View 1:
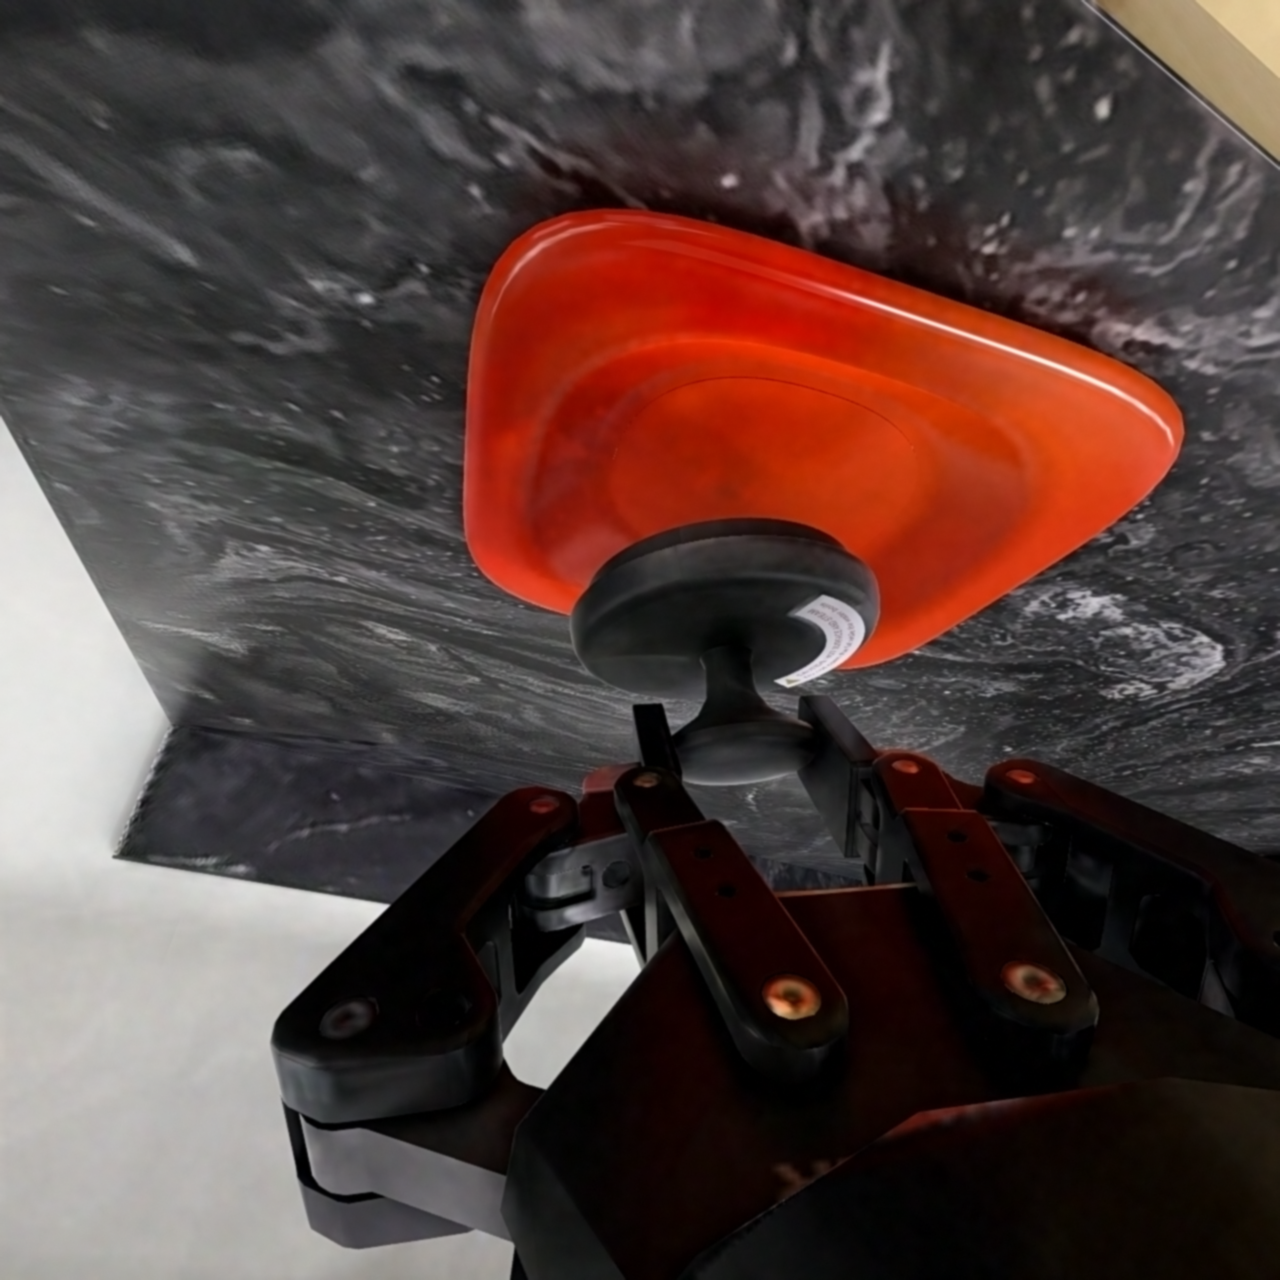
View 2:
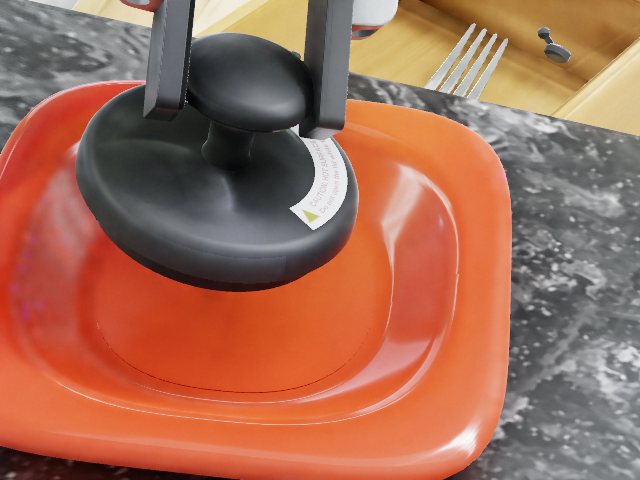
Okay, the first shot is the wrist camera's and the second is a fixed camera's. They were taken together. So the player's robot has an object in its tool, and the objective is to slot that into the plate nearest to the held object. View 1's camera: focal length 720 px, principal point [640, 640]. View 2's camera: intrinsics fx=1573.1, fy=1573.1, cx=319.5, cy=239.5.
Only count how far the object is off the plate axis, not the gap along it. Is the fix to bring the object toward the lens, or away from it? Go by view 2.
Away from the lens, 1.3 mm.
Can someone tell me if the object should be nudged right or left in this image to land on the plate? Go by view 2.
It should be nudged right.
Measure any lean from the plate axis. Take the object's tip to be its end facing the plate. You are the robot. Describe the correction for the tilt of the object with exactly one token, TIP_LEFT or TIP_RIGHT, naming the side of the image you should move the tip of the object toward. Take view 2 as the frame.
TIP_RIGHT
